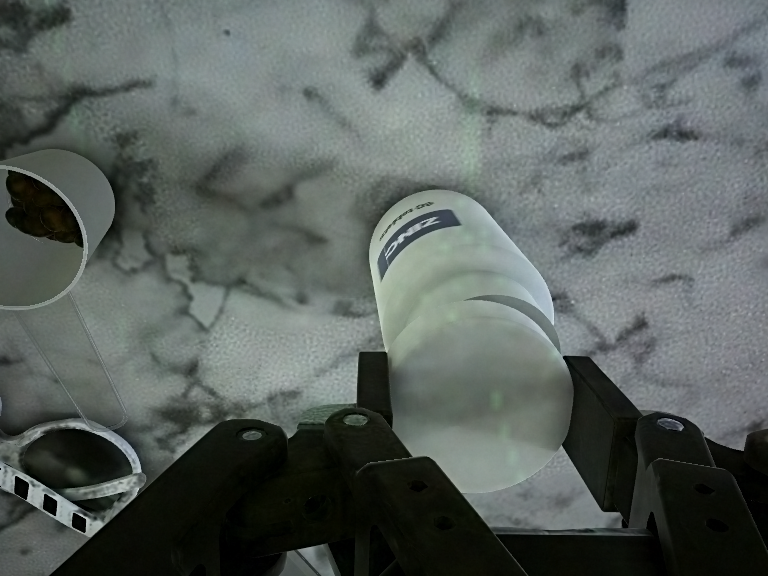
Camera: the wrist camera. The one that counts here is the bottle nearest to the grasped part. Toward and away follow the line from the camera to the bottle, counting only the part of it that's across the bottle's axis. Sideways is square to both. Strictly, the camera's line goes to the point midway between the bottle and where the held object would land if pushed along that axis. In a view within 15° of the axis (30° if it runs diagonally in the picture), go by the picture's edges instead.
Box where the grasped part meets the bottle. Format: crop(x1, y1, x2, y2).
crop(310, 200, 640, 530)
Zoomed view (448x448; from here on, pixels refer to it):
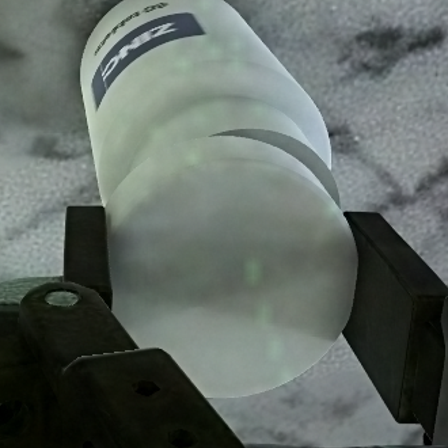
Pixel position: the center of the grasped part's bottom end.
(216, 252)
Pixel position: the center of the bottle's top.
(240, 223)
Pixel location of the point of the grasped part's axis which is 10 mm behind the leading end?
(225, 276)
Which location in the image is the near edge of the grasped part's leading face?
(169, 145)
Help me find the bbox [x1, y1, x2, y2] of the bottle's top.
[138, 129, 341, 309]
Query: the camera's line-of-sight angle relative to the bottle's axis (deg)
32
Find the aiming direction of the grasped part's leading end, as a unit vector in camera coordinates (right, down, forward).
[-0.04, -0.28, 0.96]
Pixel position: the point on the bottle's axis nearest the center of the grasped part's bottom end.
(249, 243)
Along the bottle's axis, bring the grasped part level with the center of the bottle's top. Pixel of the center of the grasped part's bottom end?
(208, 232)
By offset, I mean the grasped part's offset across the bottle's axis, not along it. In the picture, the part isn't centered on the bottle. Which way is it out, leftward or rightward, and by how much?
Leftward, 6.4 mm
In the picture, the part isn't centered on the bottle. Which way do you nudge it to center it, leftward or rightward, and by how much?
Rightward, 6.4 mm
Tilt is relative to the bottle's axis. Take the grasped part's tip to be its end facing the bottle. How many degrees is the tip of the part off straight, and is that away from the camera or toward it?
6°, away from the camera
